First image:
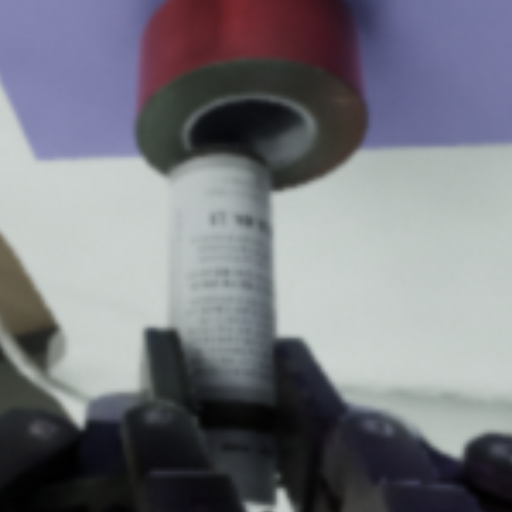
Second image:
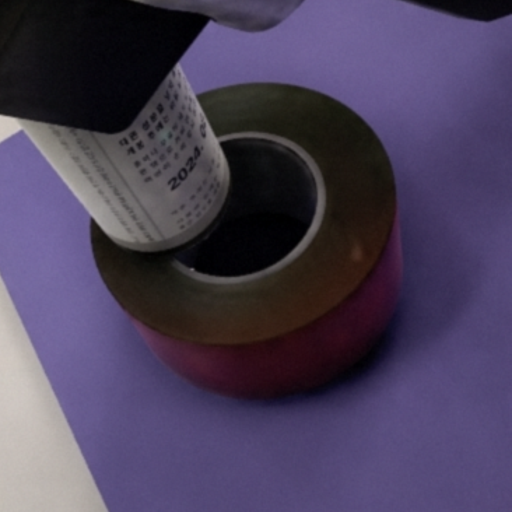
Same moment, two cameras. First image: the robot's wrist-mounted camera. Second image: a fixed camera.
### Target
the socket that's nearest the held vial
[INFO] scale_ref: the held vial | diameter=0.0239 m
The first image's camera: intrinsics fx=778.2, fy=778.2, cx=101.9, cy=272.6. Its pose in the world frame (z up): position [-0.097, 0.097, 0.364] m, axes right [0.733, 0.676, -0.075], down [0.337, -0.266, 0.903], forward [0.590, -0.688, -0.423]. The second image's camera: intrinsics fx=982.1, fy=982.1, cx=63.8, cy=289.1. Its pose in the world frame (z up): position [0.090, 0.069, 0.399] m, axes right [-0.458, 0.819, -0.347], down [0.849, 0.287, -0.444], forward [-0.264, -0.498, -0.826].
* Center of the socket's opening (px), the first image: (248, 136)
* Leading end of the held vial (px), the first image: (218, 166)
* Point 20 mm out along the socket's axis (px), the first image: (249, 213)
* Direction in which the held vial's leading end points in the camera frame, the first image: [0.05, -0.93, 0.37]
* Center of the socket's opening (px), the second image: (234, 205)
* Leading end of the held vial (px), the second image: (166, 198)
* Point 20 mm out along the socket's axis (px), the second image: (208, 137)
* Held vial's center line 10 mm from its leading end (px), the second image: (148, 169)
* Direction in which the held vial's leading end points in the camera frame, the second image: [0.39, 0.40, 0.83]
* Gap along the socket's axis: 2 mm
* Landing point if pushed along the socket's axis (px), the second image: (169, 203)
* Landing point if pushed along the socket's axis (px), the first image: (218, 160)
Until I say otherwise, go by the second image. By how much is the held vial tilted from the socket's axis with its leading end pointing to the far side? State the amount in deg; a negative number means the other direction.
2
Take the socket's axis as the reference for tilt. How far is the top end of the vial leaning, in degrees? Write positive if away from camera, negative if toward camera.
-2°
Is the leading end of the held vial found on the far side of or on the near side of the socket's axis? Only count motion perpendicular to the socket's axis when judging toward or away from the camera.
Far side
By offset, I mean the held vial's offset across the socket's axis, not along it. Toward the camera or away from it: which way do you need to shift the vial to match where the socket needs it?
Toward
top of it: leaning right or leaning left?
left
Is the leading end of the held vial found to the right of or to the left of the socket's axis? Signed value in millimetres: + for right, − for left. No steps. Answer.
-10
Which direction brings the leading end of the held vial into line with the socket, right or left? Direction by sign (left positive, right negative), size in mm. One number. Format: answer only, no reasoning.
-10
